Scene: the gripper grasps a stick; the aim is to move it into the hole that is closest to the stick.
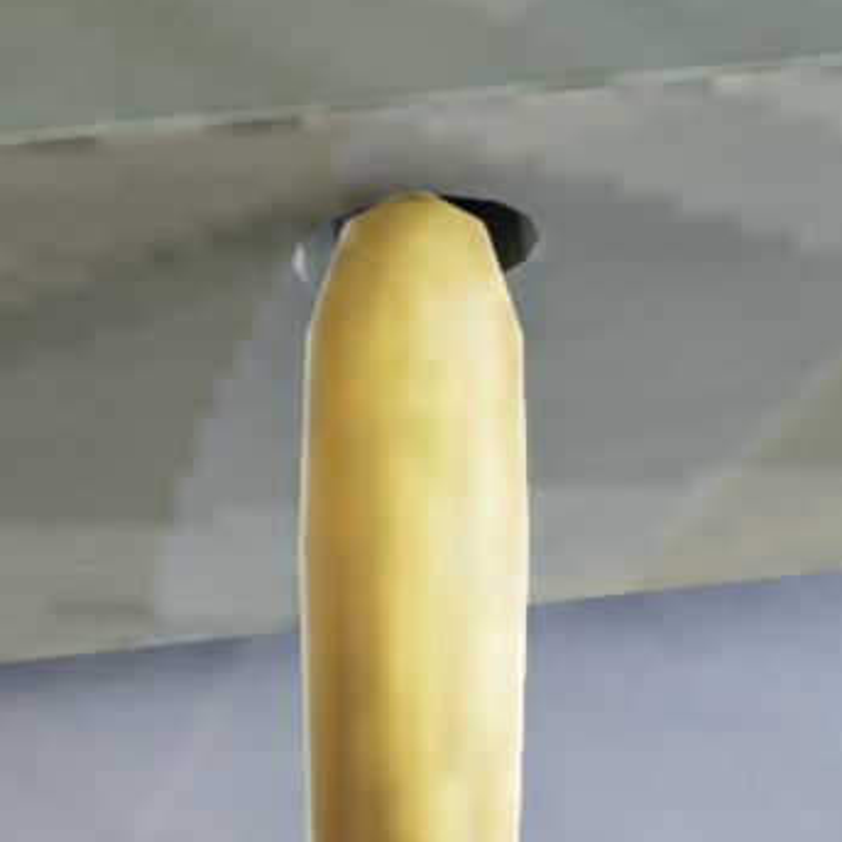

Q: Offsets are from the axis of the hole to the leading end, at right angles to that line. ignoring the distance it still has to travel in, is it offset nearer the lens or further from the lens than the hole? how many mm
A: nearer the lens, 10 mm
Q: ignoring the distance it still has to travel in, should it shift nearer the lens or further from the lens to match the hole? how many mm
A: further from the lens, 10 mm
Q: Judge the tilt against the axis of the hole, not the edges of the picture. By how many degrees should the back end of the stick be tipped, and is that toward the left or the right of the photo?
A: 6.3°, toward the right.
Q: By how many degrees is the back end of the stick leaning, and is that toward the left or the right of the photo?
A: 6.3°, toward the left.
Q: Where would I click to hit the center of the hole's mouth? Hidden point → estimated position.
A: (415, 250)
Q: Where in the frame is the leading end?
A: (414, 201)
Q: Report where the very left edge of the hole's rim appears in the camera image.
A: (291, 265)
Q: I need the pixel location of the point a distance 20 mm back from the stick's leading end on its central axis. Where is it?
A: (413, 511)
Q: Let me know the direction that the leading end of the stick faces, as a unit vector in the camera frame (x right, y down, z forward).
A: [-0.01, -0.86, 0.50]
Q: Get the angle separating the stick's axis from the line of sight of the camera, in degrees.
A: 64.6
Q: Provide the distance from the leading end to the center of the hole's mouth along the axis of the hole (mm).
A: 1
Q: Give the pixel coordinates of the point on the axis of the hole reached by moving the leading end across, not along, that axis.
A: (417, 266)
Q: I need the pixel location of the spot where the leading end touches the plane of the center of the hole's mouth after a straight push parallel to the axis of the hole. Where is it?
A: (412, 185)
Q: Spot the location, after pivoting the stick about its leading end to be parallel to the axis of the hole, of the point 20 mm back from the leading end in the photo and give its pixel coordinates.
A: (451, 510)
